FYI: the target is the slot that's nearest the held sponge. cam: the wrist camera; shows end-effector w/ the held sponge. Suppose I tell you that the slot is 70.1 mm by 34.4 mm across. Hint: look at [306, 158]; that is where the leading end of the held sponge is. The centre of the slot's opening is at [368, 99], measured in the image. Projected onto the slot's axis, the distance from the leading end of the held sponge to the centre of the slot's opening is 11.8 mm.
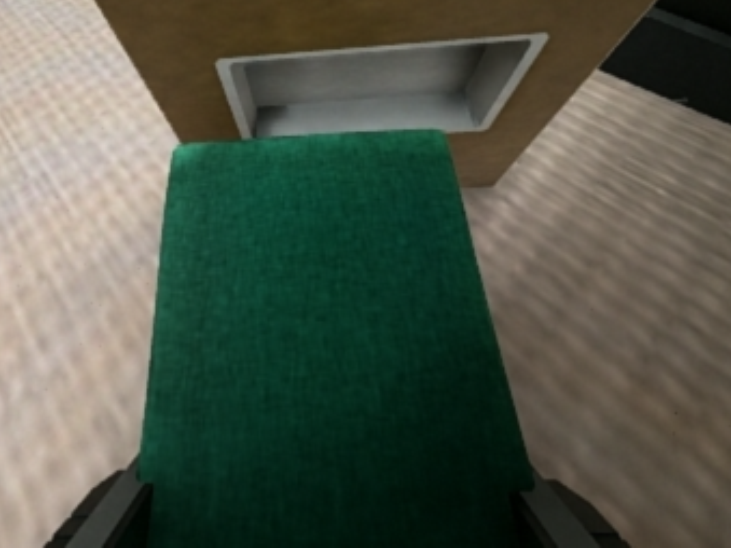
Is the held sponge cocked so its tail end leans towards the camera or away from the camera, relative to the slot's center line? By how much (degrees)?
away, 6 deg
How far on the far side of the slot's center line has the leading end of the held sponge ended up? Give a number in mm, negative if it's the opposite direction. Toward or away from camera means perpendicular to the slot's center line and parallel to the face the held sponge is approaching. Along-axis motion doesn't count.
7.7
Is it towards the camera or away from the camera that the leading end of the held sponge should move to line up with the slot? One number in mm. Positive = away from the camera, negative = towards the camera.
-7.7
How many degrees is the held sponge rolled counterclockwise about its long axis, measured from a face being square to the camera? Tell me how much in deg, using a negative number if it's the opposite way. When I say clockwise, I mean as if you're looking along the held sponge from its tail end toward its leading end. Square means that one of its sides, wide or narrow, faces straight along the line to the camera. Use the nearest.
2
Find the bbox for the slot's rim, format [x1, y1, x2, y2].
[227, 38, 534, 142]
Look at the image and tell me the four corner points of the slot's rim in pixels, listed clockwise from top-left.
[227, 63], [534, 38], [479, 128], [251, 142]
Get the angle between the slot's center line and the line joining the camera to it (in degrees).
51 deg
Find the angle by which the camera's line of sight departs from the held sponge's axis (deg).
65 deg
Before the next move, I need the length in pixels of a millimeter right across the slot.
3.8
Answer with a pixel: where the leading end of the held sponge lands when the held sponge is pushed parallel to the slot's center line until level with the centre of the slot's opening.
[304, 124]
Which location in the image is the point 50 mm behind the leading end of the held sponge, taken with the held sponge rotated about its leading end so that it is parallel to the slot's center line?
[318, 376]
